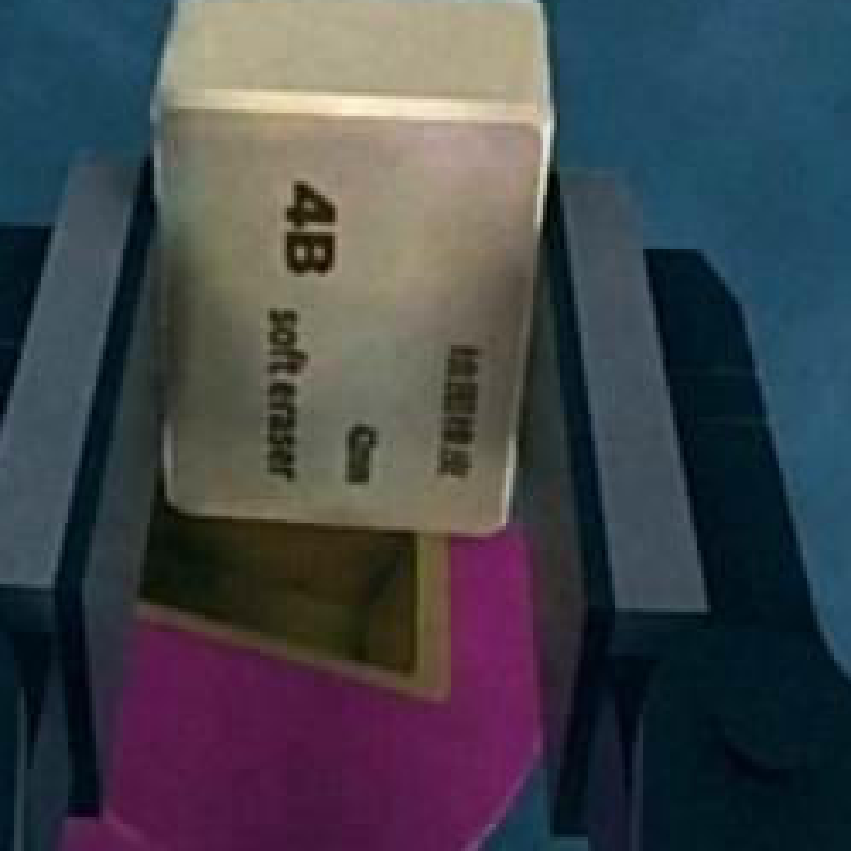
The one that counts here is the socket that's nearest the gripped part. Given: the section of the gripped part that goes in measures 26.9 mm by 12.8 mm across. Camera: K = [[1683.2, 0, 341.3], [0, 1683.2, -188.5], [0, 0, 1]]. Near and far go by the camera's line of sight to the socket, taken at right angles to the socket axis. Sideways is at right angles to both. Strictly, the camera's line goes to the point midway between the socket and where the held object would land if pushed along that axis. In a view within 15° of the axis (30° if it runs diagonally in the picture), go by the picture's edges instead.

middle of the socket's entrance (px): (267, 558)
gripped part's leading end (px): (341, 466)
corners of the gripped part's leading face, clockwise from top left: (190, 394), (501, 411), (506, 544), (168, 525)
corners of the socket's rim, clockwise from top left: (125, 445), (417, 532), (417, 678), (98, 587)
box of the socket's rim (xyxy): [98, 445, 417, 678]
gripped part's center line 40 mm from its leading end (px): (347, 84)
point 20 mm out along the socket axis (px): (347, 412)
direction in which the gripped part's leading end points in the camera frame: [-0.01, 0.86, 0.51]
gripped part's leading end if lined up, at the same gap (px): (342, 421)
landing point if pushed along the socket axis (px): (263, 604)

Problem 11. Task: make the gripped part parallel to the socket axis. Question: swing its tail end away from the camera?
yes

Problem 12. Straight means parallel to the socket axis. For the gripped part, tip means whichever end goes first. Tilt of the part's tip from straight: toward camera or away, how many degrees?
Away, 9.2°

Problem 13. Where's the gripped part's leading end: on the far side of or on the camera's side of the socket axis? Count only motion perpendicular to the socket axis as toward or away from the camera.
camera's side

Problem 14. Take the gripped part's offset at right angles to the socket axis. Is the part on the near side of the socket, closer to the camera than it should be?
Yes

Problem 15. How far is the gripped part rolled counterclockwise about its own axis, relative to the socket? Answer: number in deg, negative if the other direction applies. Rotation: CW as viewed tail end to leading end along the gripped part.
-0.3
